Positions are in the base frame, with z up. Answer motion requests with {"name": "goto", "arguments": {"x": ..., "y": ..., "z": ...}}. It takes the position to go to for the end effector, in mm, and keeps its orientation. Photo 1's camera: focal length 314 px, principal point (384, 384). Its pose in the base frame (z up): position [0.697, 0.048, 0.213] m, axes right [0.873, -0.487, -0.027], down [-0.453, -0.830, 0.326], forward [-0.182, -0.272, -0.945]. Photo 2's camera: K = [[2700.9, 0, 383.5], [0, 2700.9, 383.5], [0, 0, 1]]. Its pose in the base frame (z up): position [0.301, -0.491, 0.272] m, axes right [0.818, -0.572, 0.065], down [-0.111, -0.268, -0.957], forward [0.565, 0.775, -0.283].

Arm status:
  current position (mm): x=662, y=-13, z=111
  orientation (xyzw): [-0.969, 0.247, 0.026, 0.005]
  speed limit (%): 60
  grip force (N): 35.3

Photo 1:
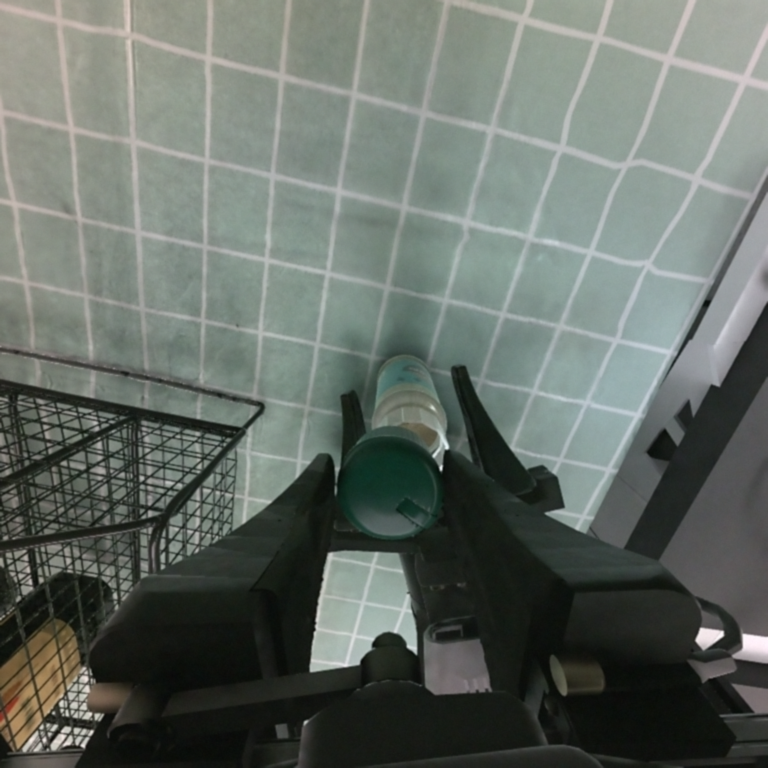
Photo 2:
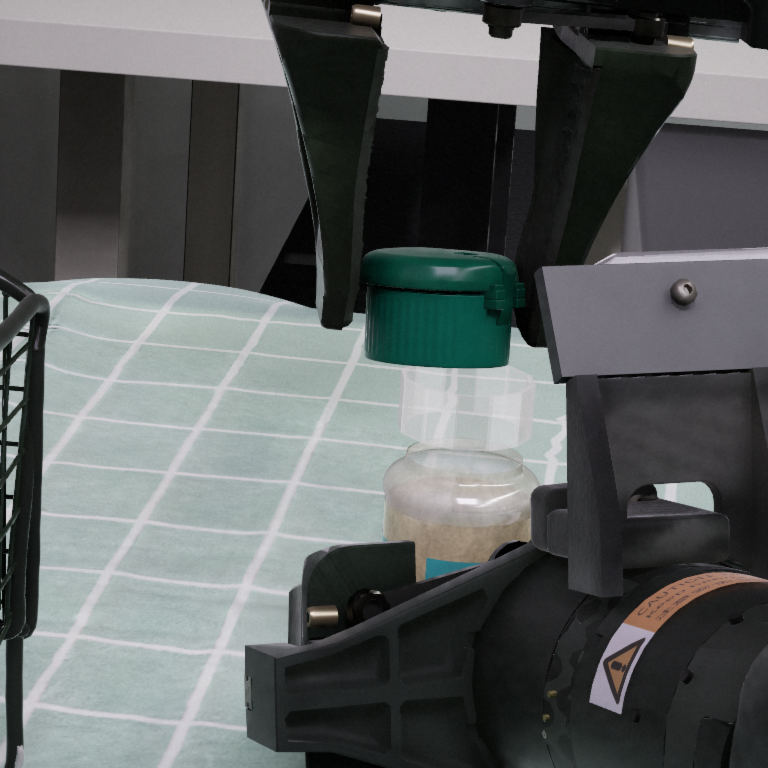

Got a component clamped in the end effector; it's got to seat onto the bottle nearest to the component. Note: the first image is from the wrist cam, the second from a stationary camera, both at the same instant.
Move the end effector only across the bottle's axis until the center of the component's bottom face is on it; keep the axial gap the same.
{"name": "goto", "arguments": {"x": 670, "y": -15, "z": 111}}

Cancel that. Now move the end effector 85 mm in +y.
{"name": "goto", "arguments": {"x": 662, "y": 72, "z": 111}}

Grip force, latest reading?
35.3 N
